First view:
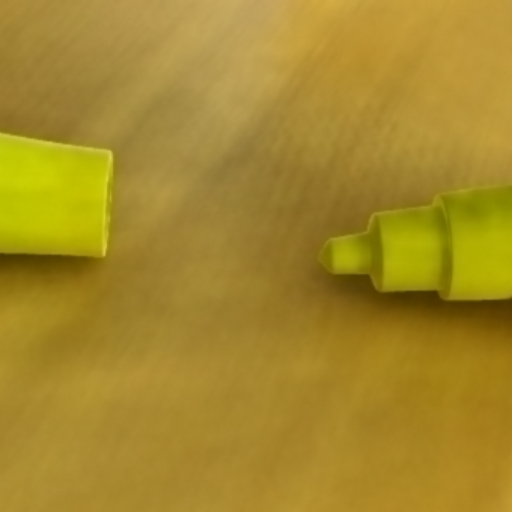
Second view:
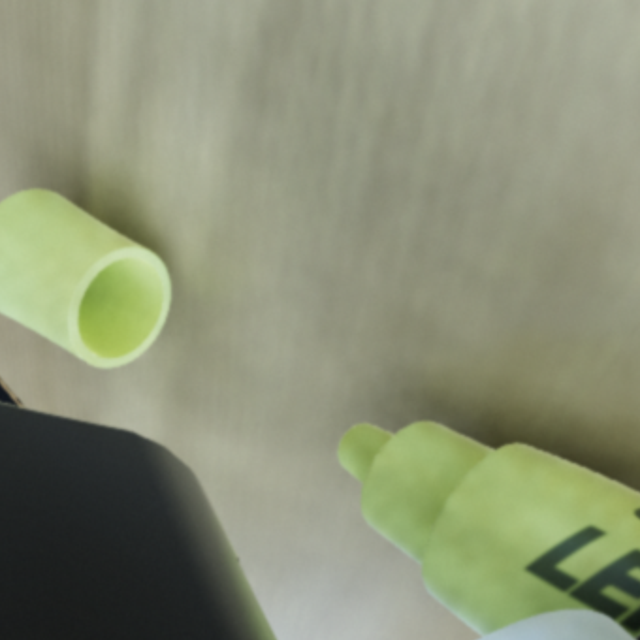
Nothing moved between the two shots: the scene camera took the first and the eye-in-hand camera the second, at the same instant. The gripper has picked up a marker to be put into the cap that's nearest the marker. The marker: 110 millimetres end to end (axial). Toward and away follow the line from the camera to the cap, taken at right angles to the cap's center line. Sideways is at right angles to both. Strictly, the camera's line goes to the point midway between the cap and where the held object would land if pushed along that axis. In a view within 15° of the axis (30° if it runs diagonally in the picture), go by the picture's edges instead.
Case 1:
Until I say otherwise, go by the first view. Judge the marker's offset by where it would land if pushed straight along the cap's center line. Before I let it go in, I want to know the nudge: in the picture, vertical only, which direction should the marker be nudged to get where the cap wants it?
Up

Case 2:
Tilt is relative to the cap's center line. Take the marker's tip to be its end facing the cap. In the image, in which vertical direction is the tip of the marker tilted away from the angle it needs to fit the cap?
Down

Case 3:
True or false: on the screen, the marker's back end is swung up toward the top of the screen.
True

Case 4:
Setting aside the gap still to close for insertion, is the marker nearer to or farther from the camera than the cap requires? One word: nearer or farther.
nearer

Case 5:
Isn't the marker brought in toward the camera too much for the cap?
Yes
